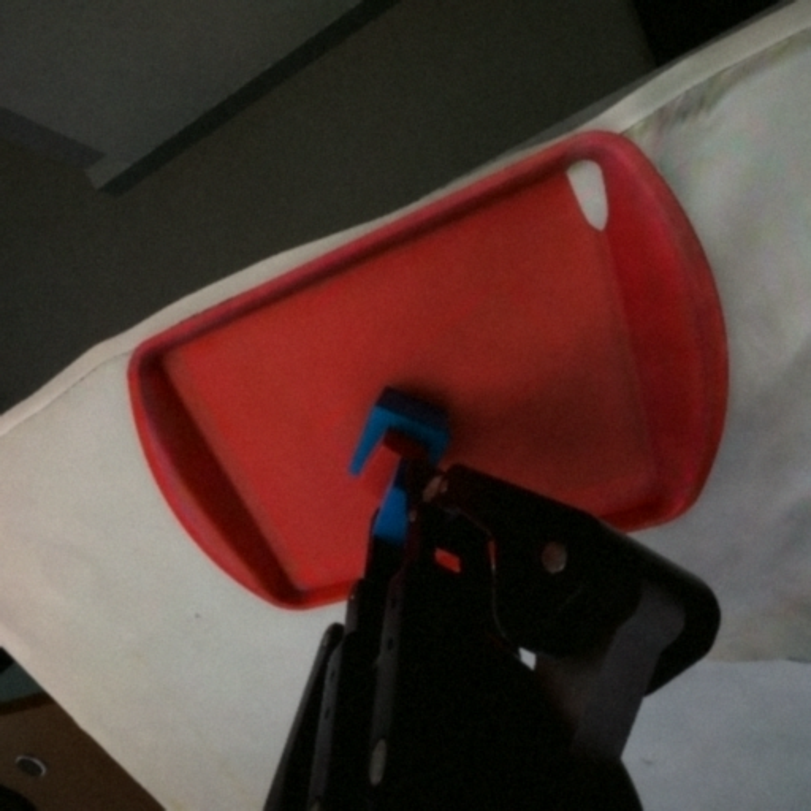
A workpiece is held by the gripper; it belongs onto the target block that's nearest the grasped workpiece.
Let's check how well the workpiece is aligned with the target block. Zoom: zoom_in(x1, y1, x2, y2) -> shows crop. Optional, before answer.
zoom_in(320, 340, 550, 570)
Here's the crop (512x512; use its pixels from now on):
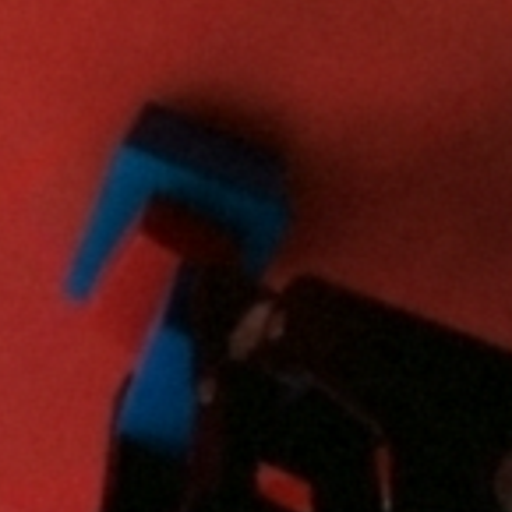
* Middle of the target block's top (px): (159, 308)
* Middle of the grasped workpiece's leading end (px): (216, 332)
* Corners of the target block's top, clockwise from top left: (138, 229), (245, 295), (178, 382), (76, 321)
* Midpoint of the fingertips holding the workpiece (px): (203, 346)
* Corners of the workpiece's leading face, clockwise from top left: (180, 255), (300, 304), (250, 404), (137, 358)
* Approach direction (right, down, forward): [0.09, -0.30, 0.95]
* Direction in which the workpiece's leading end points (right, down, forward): [0.11, -0.29, 0.95]
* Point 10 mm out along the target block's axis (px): (153, 331)
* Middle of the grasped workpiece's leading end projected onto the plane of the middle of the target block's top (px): (217, 325)
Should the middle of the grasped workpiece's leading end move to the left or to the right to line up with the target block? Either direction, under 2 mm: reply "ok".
Left
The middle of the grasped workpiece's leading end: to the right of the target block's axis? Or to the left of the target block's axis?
Right
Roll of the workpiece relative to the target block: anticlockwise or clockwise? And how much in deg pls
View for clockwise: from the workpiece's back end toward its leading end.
Anticlockwise, 11 degrees
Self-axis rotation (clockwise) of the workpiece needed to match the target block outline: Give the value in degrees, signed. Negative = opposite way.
11
